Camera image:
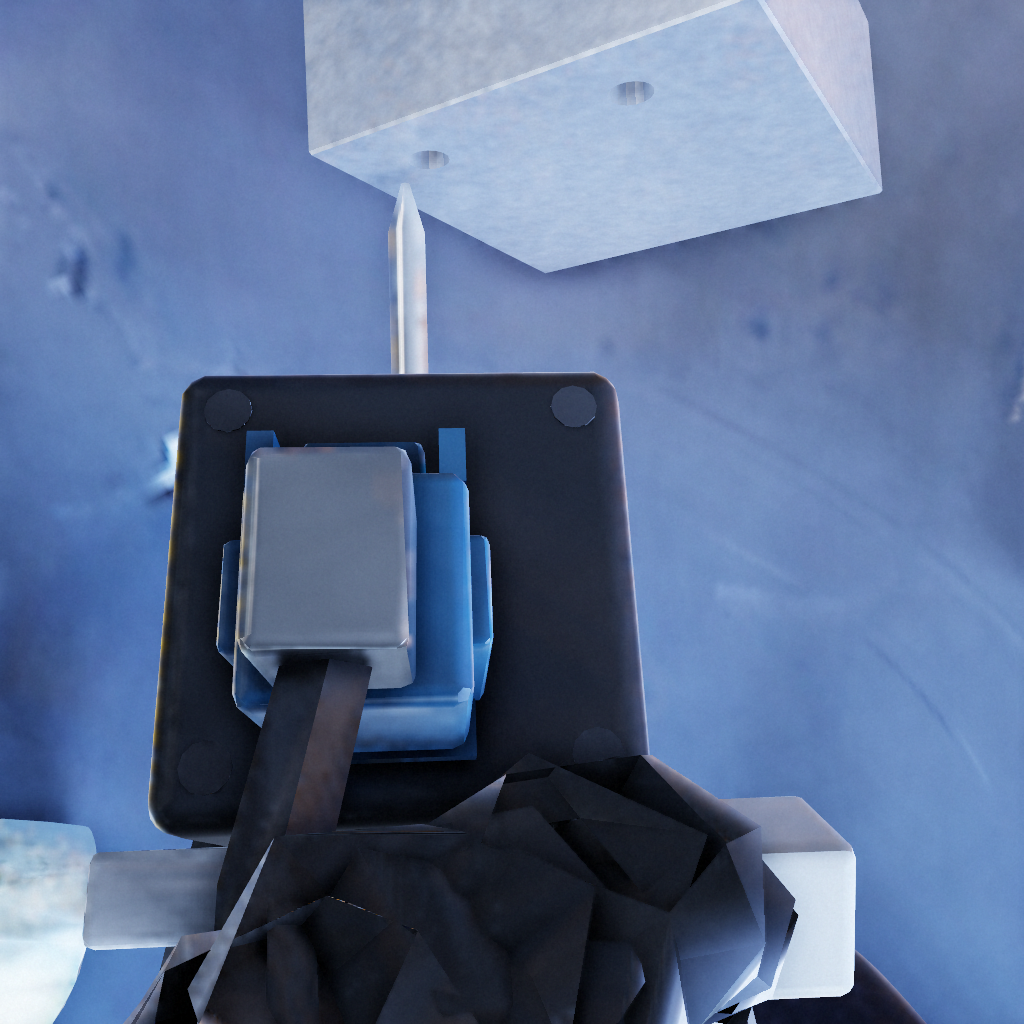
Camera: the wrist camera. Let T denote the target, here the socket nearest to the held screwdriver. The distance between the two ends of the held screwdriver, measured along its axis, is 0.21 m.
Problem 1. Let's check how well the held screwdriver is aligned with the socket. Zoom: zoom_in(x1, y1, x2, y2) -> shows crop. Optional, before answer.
zoom_in(260, 110, 490, 340)
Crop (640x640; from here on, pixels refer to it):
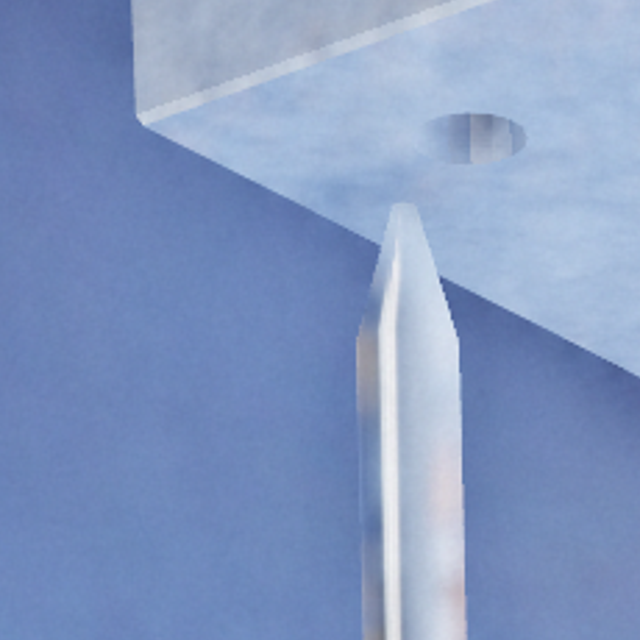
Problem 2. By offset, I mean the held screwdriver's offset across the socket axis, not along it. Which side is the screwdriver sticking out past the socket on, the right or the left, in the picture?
left
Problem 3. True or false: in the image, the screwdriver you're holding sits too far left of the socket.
True
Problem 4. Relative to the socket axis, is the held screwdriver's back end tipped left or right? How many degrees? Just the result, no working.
Left, 1.5 degrees
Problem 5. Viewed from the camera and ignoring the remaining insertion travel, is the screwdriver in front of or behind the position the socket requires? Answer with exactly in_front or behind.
behind
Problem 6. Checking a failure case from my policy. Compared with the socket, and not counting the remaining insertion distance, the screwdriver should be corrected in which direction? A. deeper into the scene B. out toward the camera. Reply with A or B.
B
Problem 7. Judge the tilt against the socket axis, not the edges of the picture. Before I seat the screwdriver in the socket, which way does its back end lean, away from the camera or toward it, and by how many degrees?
Away from the camera, by 2.1 degrees.
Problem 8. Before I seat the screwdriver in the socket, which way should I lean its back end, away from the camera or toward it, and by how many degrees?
Toward the camera, by 2.1 degrees.
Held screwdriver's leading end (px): [404, 206]
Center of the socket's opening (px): [469, 139]
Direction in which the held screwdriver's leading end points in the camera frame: [-0.02, -1.00, 0.04]
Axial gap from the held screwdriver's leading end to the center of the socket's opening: 2.6 mm
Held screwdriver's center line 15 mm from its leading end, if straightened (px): [415, 456]
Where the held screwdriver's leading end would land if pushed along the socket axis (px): [402, 164]
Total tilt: 2.6 degrees
